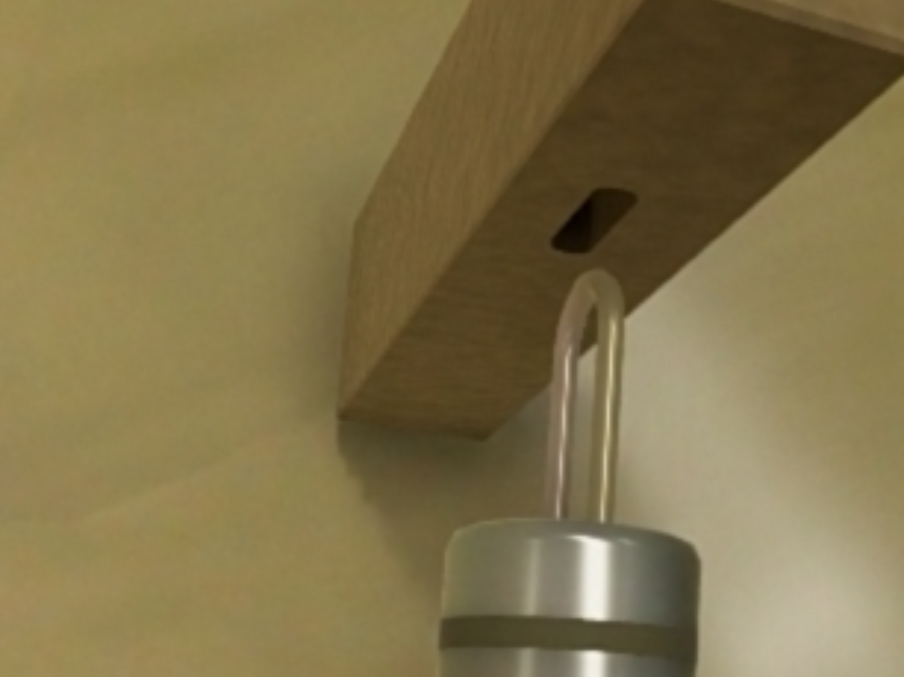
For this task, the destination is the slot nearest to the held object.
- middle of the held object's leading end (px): x=592, y=272
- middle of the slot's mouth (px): x=591, y=222
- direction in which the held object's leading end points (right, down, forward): [0.05, -0.99, 0.14]
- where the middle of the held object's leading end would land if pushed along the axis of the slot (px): x=596, y=198
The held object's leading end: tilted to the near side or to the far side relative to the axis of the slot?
near side
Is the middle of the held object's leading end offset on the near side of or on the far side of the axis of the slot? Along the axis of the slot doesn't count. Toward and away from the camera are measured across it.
near side
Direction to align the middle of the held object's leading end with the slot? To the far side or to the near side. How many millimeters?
far side, 4.4 mm
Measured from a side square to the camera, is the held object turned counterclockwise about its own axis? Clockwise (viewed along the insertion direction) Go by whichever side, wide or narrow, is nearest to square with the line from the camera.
no
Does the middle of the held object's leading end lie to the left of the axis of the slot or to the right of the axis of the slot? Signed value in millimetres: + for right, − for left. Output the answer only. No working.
0.3
